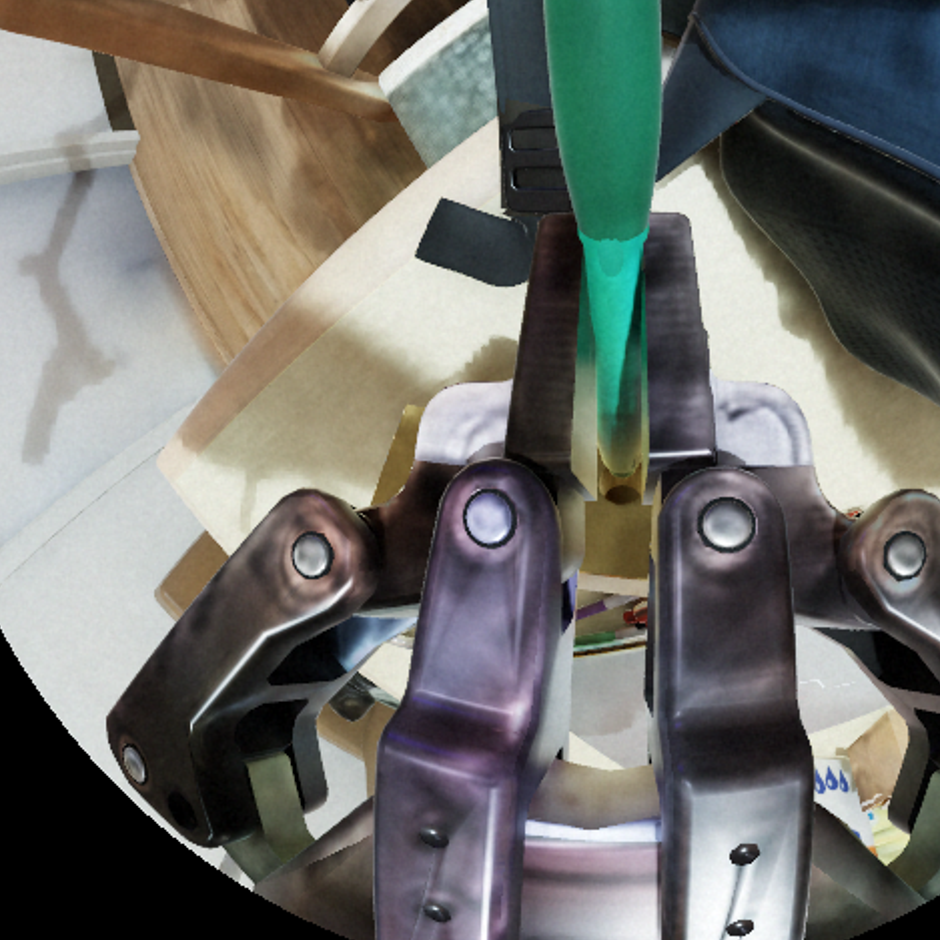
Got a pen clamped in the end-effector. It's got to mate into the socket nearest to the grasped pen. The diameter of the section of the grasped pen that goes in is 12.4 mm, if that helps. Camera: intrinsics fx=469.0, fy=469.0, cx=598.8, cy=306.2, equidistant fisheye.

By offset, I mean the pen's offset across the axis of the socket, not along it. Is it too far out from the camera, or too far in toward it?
Too far out from the camera, 3.7 mm.

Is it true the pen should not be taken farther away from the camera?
Yes

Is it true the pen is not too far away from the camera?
No
